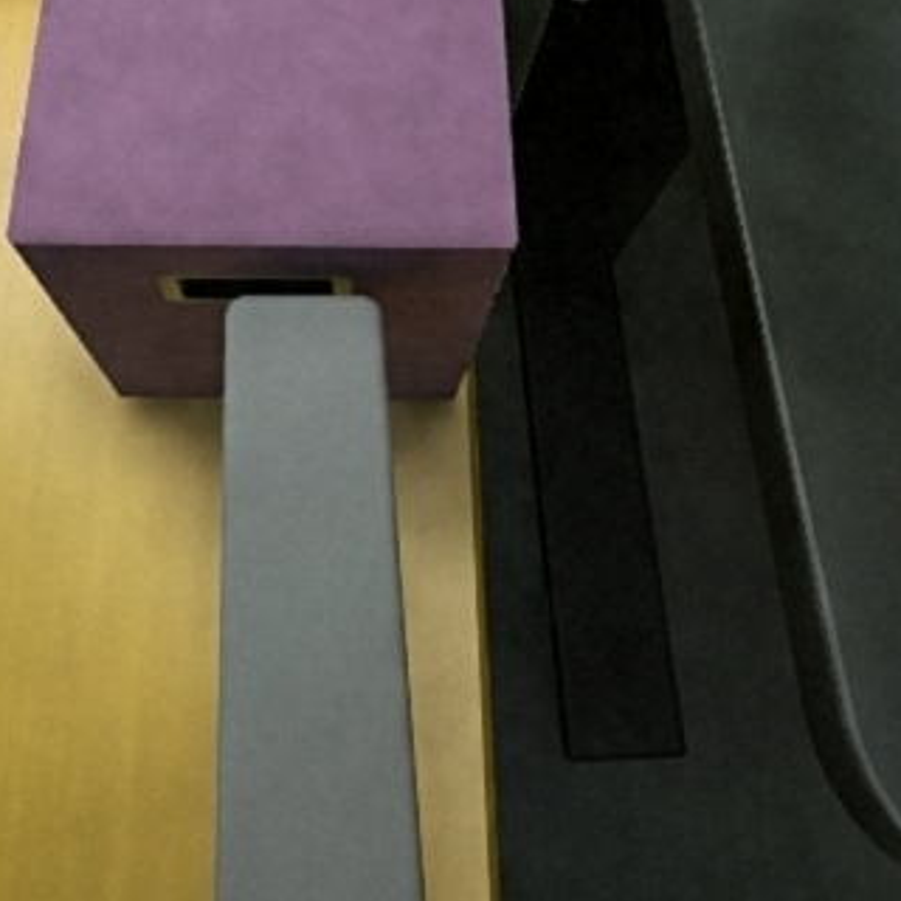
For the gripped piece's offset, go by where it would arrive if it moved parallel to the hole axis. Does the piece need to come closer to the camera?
No.
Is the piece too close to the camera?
Yes.
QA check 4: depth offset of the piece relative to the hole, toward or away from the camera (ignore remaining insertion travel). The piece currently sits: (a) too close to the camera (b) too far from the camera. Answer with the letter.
a
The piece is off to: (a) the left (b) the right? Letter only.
b
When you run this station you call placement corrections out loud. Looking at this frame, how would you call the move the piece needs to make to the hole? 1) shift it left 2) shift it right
1
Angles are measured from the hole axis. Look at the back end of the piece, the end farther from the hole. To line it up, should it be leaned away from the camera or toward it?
Away
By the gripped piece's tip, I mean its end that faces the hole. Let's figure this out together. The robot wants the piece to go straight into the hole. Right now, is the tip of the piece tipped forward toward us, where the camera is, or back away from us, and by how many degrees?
Back away from us, 16 degrees.
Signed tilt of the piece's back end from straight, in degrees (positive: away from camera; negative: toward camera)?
-16°
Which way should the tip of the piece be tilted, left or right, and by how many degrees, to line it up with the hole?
Right, 2 degrees
